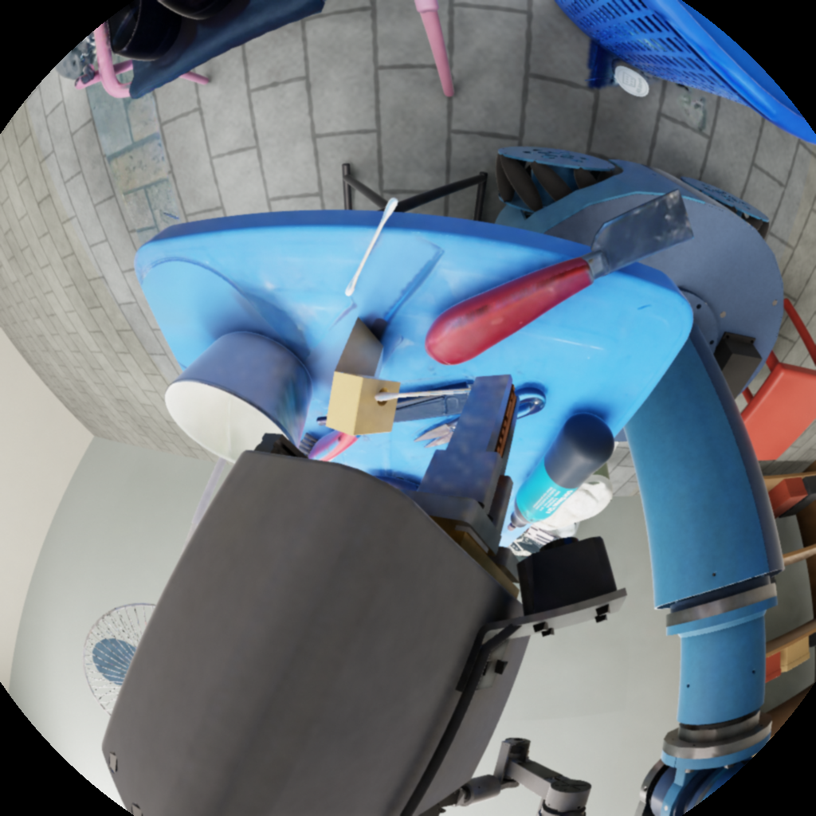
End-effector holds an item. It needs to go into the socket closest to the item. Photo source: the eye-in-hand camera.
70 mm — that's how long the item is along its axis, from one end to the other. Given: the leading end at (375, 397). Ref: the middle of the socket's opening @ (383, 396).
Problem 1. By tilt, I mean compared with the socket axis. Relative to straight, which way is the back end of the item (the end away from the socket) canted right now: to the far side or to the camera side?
Camera side
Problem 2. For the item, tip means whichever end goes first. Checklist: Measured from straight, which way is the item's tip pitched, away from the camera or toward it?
The tip is pitched 3° away from the camera.
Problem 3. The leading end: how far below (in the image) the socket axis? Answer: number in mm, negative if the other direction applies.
1.1
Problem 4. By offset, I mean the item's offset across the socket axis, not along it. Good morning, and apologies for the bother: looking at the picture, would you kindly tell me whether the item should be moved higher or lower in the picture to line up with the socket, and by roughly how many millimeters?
Higher, by 1.1 mm
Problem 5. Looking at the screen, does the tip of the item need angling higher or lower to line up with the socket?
Higher
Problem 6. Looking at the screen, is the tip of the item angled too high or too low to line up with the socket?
Too low
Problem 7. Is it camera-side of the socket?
Yes.
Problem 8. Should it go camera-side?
No.
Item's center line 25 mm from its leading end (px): (416, 393)
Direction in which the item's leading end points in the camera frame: [-0.84, 0.04, 0.55]
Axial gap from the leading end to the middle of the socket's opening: 0.3 mm
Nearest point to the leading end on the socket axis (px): (383, 397)
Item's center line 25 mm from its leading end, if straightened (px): (415, 407)
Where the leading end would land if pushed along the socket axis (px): (375, 396)
